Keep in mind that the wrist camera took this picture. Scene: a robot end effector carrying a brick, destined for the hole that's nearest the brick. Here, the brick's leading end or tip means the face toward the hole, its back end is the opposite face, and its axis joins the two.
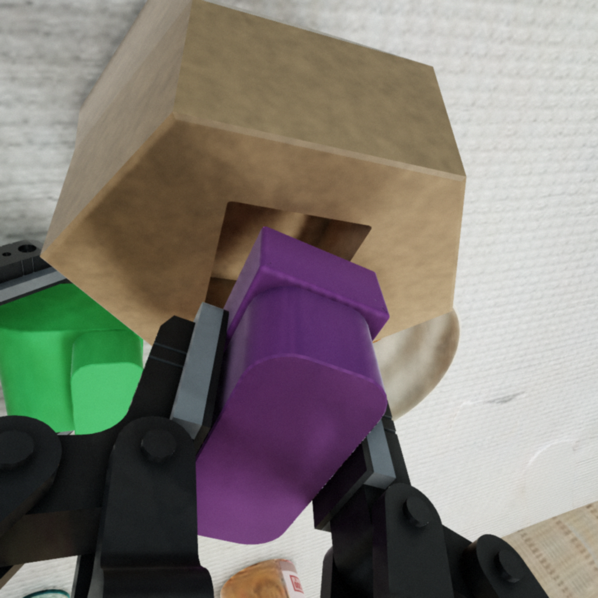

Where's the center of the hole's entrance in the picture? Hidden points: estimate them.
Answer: (270, 288)

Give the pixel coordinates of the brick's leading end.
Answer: (269, 342)

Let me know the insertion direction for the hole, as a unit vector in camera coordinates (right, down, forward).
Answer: [-0.03, -0.86, 0.51]

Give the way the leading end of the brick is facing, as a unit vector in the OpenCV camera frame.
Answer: [-0.04, -0.57, 0.82]

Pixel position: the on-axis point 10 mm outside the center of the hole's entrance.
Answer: (270, 318)

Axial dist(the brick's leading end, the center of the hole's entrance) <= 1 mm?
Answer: No

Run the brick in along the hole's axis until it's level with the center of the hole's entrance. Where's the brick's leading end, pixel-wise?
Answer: (269, 287)

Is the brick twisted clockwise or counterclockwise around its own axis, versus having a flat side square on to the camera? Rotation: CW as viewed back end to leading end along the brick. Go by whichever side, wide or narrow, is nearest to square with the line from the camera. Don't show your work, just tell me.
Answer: Clockwise

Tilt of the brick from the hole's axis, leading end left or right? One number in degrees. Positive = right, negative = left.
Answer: 1

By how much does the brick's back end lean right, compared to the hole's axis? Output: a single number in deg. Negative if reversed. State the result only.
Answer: -1

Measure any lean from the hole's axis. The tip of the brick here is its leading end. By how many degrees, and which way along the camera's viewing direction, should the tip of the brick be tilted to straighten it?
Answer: 25° toward the camera

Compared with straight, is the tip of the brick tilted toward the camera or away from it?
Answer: The tip is tilted 25° away from the camera.

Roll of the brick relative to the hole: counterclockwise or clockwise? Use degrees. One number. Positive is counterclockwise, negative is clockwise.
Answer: -10

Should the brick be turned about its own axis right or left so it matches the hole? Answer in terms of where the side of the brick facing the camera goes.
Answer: Left
